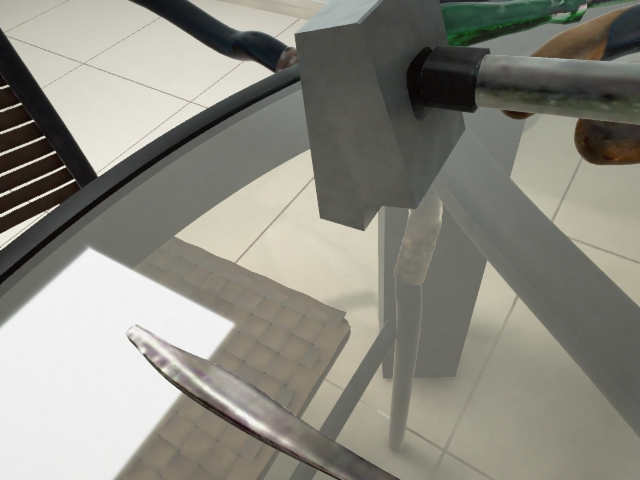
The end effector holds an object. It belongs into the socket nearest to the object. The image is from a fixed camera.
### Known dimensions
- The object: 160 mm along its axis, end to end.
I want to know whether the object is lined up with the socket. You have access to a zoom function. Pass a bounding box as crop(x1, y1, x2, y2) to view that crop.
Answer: crop(360, 0, 620, 260)
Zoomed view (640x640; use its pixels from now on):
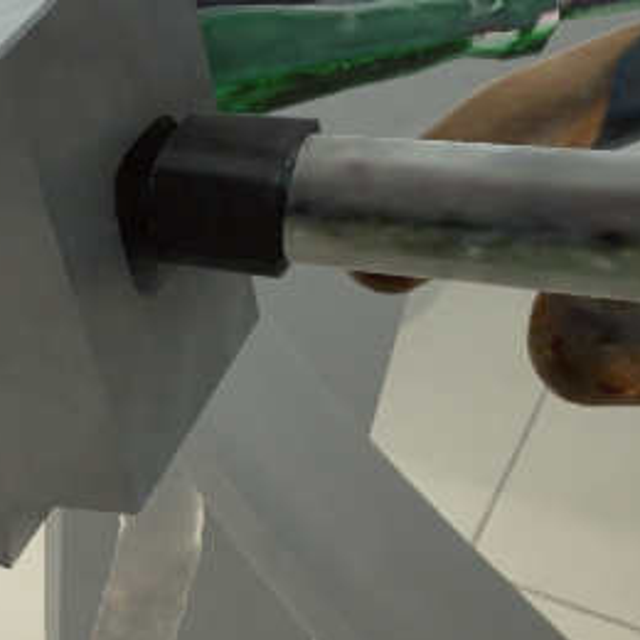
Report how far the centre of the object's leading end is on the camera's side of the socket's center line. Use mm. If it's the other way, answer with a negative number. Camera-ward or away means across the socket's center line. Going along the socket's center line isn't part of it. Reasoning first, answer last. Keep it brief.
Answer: Leading end at (168, 188), socket at (157, 206)
Gap along the axis ≈ 1.8 mm
Pushed straight in, it lands at (153, 189)
Its miss has a component of 3.7 px nearer to the camera
Scale that way ≈ 4.21 px/mm
Offset = 3.7 / 4.21 = 0.9 mm
Answer: +0.9
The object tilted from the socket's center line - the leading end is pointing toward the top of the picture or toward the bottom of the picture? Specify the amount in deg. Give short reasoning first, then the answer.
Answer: Leading end at (168, 188)
30 mm back along its center line: (464, 213)
If it were straight, that would be at (464, 163)
The difference has a component of 50.3 px toward the bottom of the picture
At about 11.12 px/mm, that's 50.3 / 11.12 = 4.5 mm
Its rear end leans asin(4.5 / 30) = 9° that way, so its leading end points toward the top of the picture
Answer: Up, 9 deg
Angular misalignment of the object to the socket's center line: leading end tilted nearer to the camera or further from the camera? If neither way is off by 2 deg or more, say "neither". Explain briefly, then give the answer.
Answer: If it were straight, the object would be seen about 64° from end-on
It's seen about 70° from end-on
Its rear end leans 70 - 64 = 6° further from the camera, so its leading end points nearer to the camera
Answer: Nearer
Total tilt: 11 deg
